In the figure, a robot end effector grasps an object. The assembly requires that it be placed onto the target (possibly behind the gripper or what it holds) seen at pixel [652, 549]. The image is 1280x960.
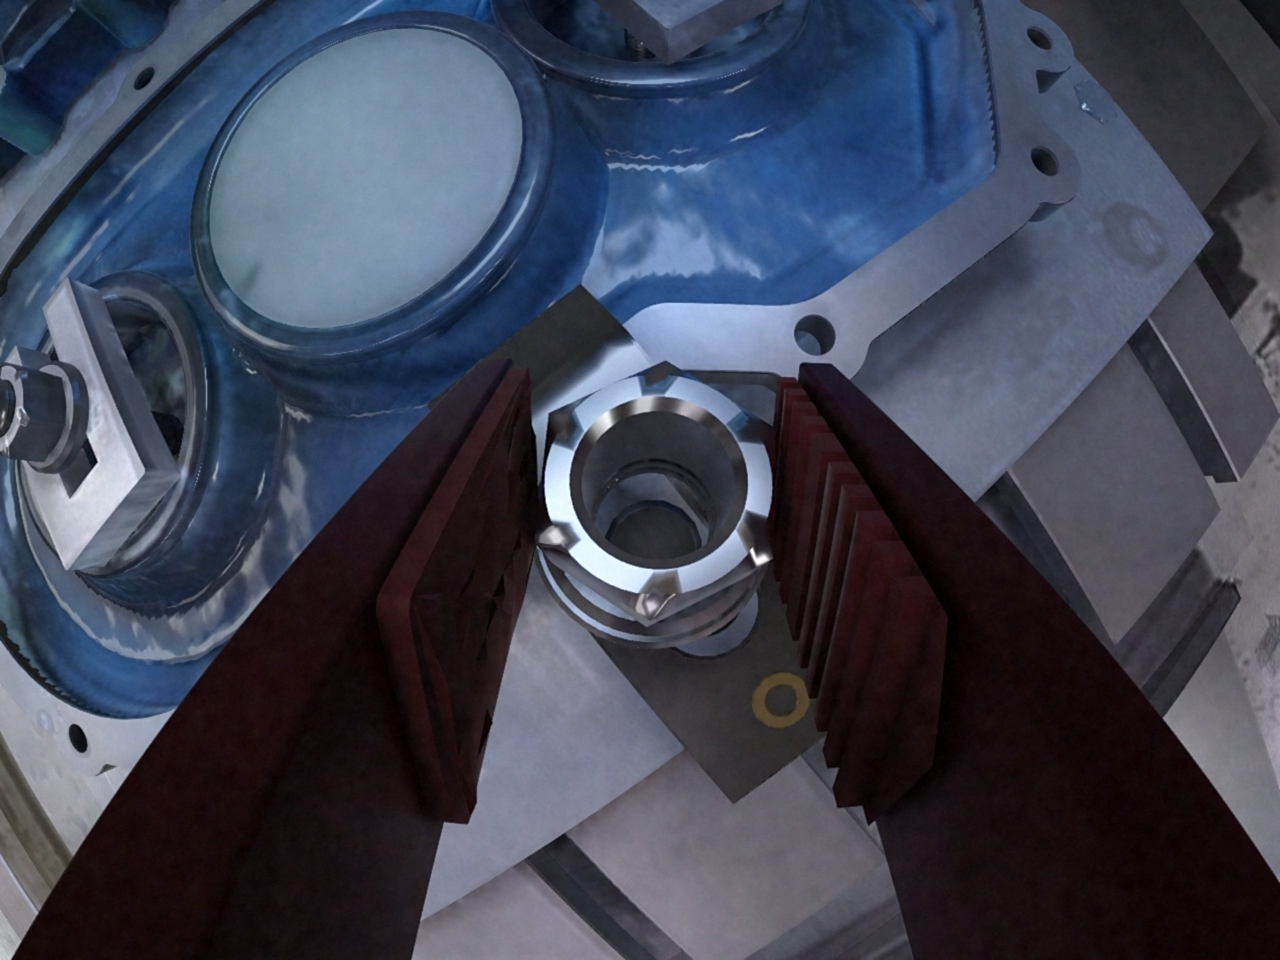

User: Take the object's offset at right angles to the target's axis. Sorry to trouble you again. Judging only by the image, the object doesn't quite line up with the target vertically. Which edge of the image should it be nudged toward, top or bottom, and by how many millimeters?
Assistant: Bottom, 3 mm
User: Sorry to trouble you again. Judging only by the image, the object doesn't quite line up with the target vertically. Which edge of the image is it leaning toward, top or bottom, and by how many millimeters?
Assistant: Top, 3 mm
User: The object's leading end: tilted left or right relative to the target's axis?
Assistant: Left
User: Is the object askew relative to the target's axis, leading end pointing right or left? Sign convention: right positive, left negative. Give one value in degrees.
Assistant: -2
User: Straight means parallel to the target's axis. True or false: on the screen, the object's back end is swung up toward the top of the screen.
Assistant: True
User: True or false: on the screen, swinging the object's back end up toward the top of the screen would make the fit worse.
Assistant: True
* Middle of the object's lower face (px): x=652, y=528
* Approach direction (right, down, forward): [0.02, 0.05, 1.00]
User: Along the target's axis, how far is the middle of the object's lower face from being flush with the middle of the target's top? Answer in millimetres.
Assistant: Hard to tell when looking along the axis: probably 0 to 11 mm. A side view would help.
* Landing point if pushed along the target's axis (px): x=652, y=526
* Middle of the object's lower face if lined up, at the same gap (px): x=652, y=553
